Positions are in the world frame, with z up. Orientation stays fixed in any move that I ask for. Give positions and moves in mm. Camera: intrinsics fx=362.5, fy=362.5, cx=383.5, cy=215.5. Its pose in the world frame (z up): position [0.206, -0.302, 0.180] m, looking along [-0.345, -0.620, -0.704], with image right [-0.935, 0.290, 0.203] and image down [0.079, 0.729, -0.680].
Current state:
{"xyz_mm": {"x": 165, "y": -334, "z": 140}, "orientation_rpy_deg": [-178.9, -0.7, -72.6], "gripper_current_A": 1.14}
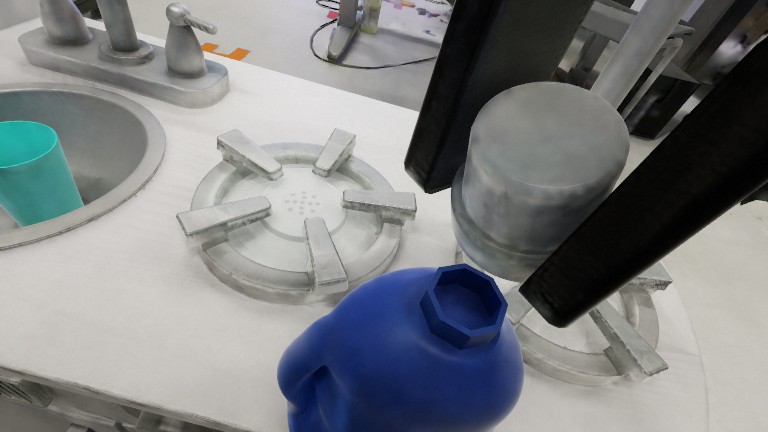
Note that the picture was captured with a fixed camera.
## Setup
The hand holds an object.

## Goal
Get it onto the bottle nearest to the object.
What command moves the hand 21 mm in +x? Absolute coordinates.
{"x": 186, "y": -334, "z": 140}
